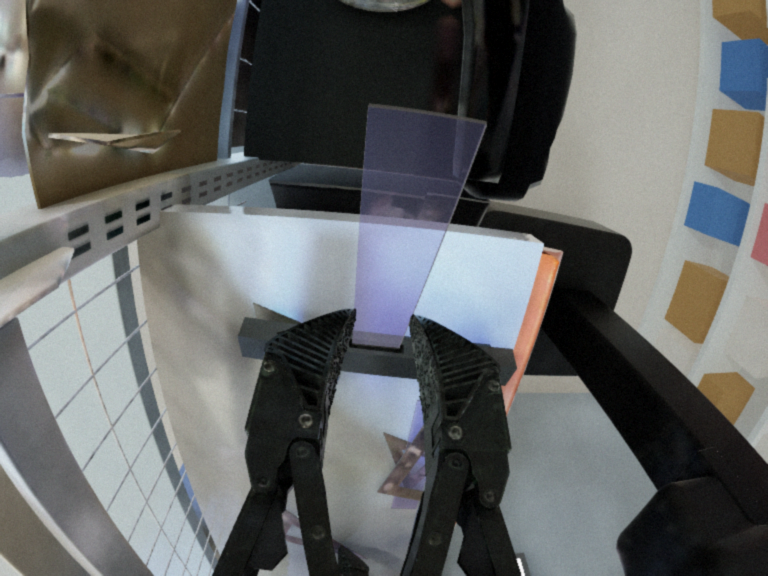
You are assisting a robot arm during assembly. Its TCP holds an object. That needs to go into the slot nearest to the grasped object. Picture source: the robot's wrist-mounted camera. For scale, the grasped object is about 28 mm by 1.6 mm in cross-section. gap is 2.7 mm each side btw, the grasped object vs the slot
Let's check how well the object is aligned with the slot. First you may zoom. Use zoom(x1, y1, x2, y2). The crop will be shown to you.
zoom(290, 190, 500, 400)
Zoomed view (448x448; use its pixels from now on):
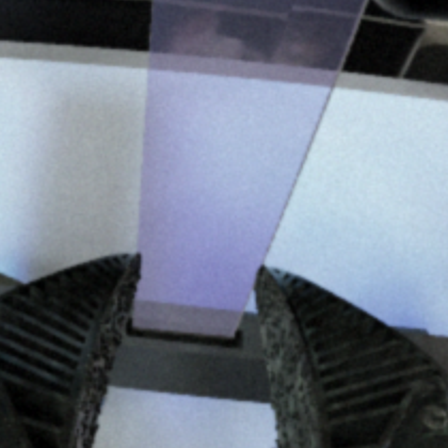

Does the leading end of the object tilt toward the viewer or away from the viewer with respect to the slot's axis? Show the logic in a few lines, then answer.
If it were straight, the object would be seen about 39° from end-on
It's seen about 20° from end-on
Its back end leans 39 - 20 = 19° toward the viewer, so its leading end points away from the viewer
Answer: away

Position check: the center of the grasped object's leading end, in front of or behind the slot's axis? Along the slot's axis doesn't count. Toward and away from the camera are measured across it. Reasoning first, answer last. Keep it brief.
Leading end at (182, 331), slot at (184, 332)
Gap along the axis ≈ 2.4 mm
Pushed straight in, it lands at (181, 337)
Its miss has a component of 4.6 px toward the viewer
Scale that way ≈ 2.77 px/mm
Offset = 4.6 / 2.77 = 1.7 mm
Answer: in front

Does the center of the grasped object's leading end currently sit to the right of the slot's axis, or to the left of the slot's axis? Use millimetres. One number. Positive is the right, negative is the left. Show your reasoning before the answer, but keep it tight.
Leading end at (182, 331), slot at (184, 332)
Gap along the axis ≈ 2.4 mm
Pushed straight in, it lands at (181, 337)
Its miss has a component of 1.9 px to the left
Scale that way ≈ 3.55 px/mm
Offset = 1.9 / 3.55 = 0.5 mm
Answer: -0.5

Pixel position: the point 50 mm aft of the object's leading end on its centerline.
(199, 258)

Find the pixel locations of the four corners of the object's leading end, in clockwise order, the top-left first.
(133, 324), (232, 334), (232, 339), (132, 329)

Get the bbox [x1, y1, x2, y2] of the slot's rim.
[124, 316, 242, 349]

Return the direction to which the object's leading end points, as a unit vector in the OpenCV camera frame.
[-0.10, 0.47, 0.88]

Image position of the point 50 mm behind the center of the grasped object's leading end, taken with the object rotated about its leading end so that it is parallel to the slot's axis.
(209, 200)
